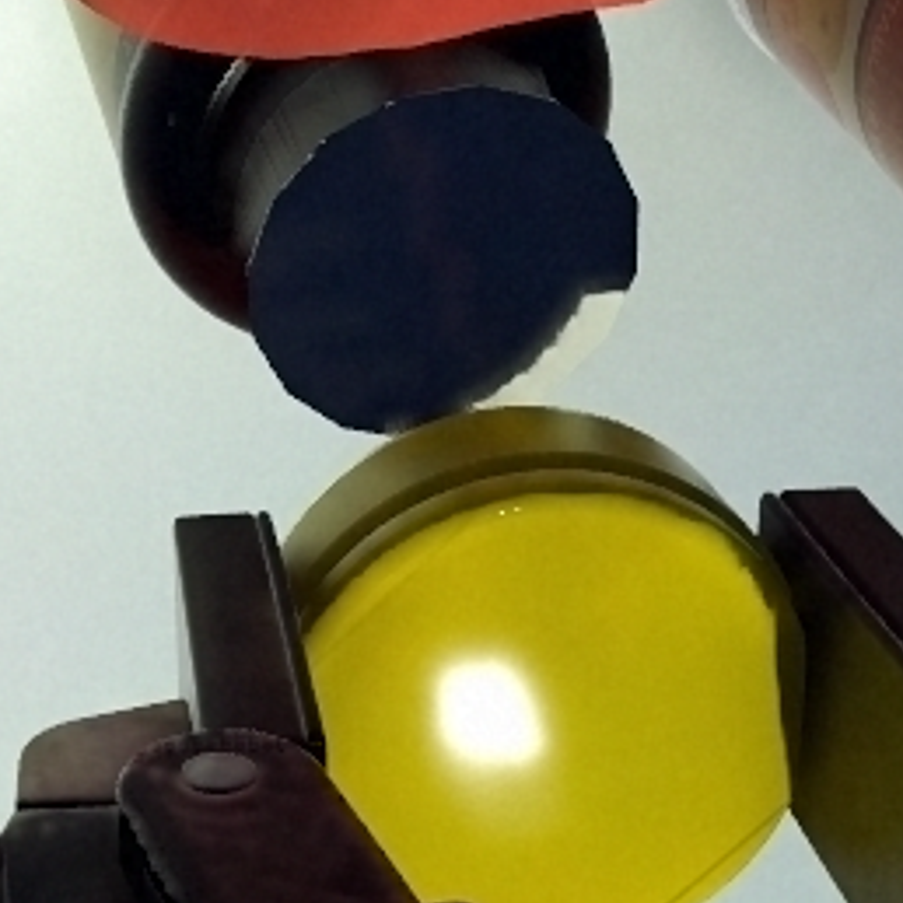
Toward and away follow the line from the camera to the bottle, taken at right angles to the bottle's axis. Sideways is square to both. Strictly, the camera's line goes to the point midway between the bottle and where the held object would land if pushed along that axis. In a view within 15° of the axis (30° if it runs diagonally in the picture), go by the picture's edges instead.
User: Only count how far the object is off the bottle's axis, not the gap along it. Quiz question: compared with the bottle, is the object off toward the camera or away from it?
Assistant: Away from it
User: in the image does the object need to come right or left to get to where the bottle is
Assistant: right
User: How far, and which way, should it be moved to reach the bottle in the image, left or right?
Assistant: 9.5 mm right
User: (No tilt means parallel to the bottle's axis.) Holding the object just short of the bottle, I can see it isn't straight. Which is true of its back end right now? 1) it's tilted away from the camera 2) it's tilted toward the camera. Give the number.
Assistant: 2
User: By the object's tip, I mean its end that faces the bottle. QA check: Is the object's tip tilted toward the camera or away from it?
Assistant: The tip is tilted 13° away from the camera.
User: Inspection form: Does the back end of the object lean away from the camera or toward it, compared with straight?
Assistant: The back end leans 13° toward the camera.
